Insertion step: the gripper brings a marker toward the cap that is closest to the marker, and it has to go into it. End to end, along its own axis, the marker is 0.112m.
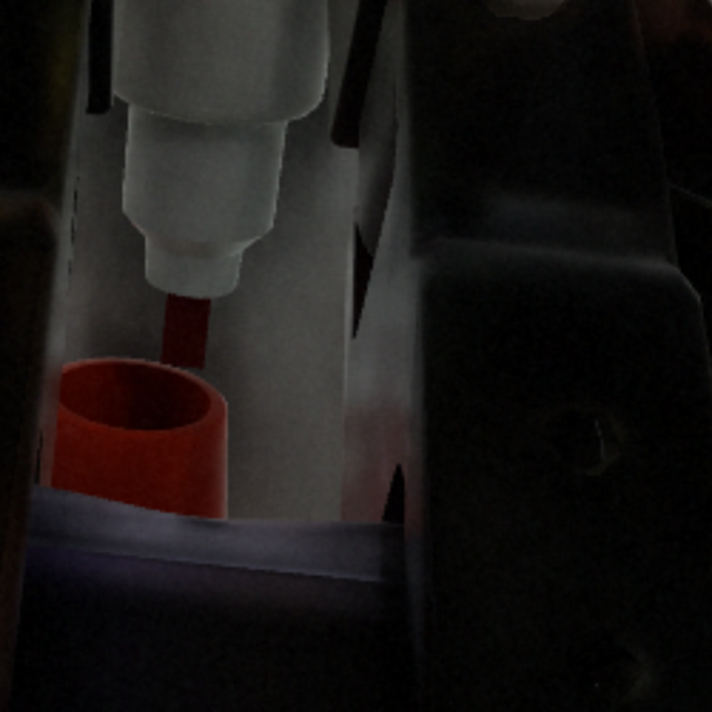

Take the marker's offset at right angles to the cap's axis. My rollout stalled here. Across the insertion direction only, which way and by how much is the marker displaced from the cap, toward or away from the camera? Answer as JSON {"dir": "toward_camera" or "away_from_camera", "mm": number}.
{"dir": "toward_camera", "mm": 4.9}
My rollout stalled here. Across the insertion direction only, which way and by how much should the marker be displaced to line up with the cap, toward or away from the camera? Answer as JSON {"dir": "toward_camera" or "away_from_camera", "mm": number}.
{"dir": "away_from_camera", "mm": 4.9}
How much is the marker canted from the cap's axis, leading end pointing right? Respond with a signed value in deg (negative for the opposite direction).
0
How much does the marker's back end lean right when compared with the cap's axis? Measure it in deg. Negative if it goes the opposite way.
0
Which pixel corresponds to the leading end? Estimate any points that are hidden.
(182, 358)
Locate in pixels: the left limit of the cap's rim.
(53, 386)
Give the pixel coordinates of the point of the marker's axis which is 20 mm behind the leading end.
(210, 95)
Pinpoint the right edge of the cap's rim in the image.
(210, 404)
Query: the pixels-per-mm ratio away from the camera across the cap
5.4
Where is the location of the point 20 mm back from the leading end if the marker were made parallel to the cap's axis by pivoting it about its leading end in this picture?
(210, 93)
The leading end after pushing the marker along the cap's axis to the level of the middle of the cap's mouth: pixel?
(175, 428)
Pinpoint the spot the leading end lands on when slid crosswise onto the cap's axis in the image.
(139, 327)
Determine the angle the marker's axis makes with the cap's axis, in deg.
2 deg
